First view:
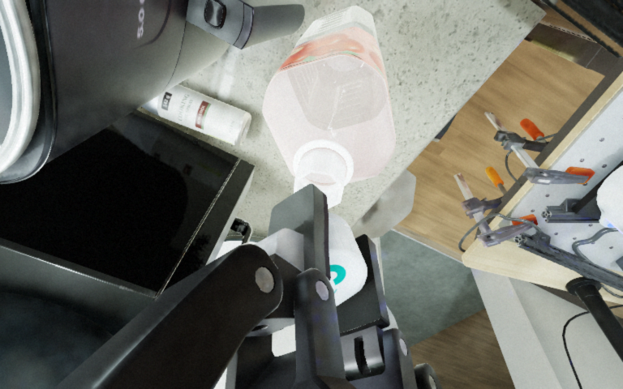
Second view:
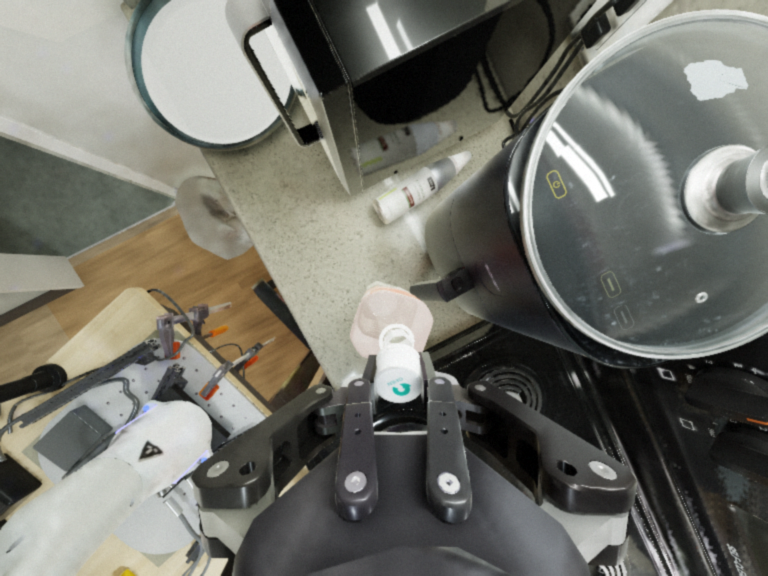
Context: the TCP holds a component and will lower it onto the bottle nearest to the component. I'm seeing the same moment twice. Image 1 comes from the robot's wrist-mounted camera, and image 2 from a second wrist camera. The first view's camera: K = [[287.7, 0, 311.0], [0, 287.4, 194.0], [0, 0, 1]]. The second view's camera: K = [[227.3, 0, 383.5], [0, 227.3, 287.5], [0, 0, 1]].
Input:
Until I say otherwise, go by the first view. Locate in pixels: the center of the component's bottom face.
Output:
(314, 242)
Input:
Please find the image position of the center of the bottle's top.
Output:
(317, 191)
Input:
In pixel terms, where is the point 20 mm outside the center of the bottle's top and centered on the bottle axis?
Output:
(312, 220)
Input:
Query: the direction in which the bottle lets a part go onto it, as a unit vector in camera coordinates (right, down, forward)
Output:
[0.13, -0.63, 0.77]
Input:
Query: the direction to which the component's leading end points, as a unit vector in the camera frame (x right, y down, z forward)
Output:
[-0.17, -0.52, 0.83]
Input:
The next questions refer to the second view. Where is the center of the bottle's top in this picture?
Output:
(399, 348)
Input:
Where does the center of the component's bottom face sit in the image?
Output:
(398, 361)
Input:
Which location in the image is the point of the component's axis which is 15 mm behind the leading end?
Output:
(398, 377)
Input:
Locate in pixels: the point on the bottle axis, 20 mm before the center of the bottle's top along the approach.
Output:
(402, 357)
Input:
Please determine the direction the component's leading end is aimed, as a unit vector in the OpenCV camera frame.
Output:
[0.03, -0.37, 0.93]
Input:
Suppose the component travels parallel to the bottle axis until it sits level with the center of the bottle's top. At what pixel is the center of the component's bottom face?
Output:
(394, 347)
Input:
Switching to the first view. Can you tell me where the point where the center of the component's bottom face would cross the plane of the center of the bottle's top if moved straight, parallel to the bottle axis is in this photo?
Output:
(321, 197)
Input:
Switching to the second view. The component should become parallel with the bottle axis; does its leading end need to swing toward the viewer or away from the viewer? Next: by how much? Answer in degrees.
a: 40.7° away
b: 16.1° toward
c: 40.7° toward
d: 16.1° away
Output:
d
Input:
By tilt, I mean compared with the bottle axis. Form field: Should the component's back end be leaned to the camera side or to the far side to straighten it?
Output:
The back end should be leaned 16.1° to the camera side.
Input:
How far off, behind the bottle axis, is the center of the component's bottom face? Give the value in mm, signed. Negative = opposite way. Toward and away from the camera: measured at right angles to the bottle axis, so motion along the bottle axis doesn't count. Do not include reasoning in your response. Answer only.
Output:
-1.8
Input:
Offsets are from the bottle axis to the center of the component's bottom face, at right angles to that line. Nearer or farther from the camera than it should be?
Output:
nearer
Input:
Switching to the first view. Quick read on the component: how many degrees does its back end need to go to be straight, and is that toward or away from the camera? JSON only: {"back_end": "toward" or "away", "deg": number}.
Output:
{"back_end": "away", "deg": 9.2}
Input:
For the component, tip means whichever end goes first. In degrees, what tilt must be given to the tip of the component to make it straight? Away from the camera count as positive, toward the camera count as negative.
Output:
-9.2°
